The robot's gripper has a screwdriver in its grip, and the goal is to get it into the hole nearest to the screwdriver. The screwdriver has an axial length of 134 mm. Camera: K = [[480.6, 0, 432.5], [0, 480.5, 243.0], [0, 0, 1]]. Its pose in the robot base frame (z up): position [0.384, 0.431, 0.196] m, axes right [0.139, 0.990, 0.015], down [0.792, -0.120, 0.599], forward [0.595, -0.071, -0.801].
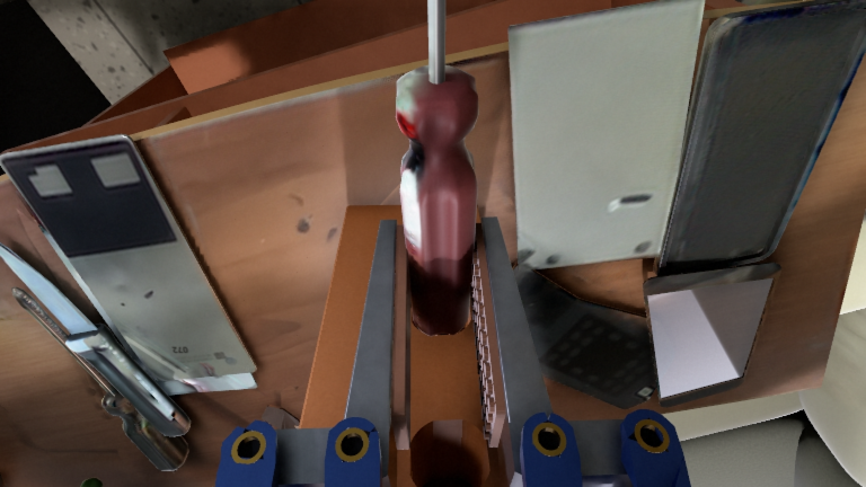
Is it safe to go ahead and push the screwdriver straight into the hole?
No. Tilt the screwdriver's back end 12° away from the camera, pivoting on its leading end. Shift the screwdriver 12 mm away from the camera. Then push it straight in.

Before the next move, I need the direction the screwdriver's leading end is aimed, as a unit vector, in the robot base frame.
[0.97, -0.11, -0.20]

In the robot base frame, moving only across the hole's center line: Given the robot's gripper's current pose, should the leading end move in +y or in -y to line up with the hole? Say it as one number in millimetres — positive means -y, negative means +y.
-1

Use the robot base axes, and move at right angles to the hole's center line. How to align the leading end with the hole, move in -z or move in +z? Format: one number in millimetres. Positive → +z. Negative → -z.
-12

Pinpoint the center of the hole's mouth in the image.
(441, 311)

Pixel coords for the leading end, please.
(441, 313)

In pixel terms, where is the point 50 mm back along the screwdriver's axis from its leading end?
(439, 201)

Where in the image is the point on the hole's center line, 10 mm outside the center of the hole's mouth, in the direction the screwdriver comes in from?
(441, 291)

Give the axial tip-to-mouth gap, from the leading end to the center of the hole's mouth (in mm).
11 mm

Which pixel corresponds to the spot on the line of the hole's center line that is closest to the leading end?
(441, 288)
